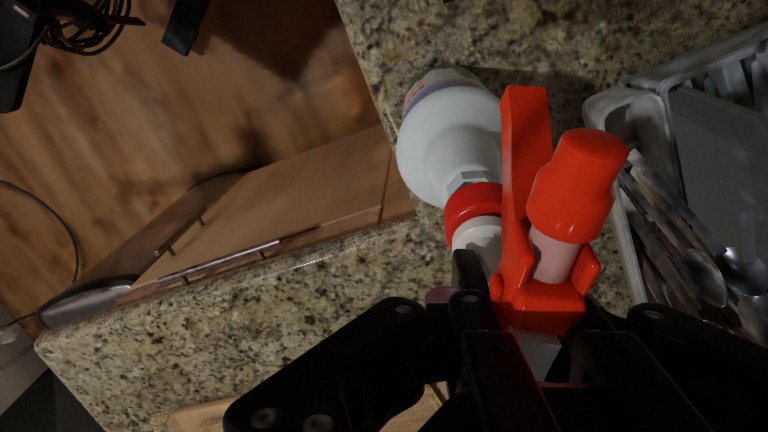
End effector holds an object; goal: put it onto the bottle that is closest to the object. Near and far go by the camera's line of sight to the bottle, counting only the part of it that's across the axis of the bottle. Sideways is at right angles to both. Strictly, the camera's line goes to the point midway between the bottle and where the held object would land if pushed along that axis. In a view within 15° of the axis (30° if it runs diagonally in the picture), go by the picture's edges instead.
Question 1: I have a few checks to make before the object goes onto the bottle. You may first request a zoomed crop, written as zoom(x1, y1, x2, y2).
zoom(320, 130, 620, 430)
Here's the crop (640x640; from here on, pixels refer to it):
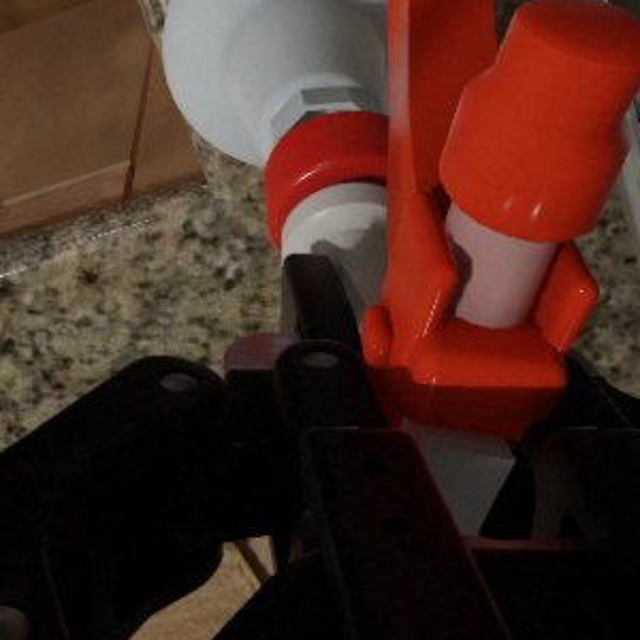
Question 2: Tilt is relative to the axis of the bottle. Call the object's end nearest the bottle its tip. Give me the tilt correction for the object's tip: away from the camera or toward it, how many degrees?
Away from the camera, 14°
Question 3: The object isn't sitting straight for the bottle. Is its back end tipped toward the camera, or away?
Away
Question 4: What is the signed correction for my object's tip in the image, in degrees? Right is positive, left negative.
-5°
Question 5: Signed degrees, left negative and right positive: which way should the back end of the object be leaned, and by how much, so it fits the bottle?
+5°
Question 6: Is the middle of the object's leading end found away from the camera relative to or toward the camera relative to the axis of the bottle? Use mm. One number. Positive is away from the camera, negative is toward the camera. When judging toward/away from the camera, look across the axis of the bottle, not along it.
-8
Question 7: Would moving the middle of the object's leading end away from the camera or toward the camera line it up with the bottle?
away
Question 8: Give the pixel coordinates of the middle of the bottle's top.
(329, 154)
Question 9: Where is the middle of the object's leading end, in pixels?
(345, 176)
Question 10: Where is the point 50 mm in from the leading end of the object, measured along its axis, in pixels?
(378, 369)
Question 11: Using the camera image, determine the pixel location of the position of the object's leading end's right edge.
(427, 156)
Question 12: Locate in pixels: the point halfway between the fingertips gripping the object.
(363, 306)
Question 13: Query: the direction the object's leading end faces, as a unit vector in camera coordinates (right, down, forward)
[0.06, -0.64, 0.77]
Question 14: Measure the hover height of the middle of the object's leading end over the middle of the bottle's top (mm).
30 mm
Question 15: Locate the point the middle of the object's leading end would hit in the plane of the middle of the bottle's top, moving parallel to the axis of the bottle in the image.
(327, 123)
